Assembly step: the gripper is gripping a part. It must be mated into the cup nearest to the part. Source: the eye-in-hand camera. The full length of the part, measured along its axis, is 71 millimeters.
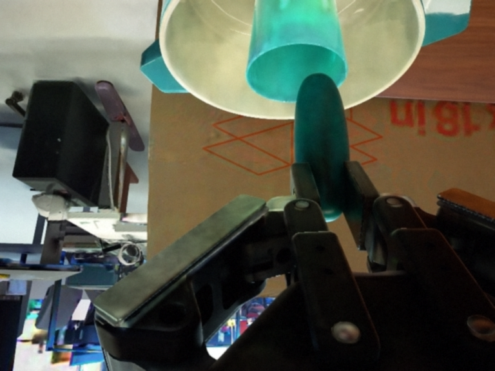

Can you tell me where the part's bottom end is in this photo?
(316, 76)

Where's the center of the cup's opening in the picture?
(296, 76)

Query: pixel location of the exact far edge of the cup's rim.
(298, 101)

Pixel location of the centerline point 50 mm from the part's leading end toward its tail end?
(322, 174)

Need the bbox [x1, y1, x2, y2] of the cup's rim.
[248, 44, 345, 101]

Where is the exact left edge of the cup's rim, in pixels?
(248, 80)

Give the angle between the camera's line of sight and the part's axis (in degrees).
57°

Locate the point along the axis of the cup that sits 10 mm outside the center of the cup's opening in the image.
(296, 94)

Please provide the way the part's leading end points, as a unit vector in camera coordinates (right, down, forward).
[0.01, -0.95, 0.32]

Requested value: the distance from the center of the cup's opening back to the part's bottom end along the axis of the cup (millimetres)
1.3 mm

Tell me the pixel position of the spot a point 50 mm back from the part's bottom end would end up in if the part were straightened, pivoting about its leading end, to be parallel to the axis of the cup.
(321, 174)

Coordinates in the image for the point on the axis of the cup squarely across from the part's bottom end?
(296, 78)

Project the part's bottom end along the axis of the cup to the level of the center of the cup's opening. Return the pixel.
(316, 74)

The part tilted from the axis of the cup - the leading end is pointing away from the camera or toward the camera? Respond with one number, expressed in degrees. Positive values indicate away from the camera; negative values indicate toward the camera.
-1

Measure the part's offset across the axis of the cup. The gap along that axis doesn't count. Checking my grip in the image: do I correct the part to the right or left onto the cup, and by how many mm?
Left, 9.8 mm

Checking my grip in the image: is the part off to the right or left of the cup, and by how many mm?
Right, 9.8 mm
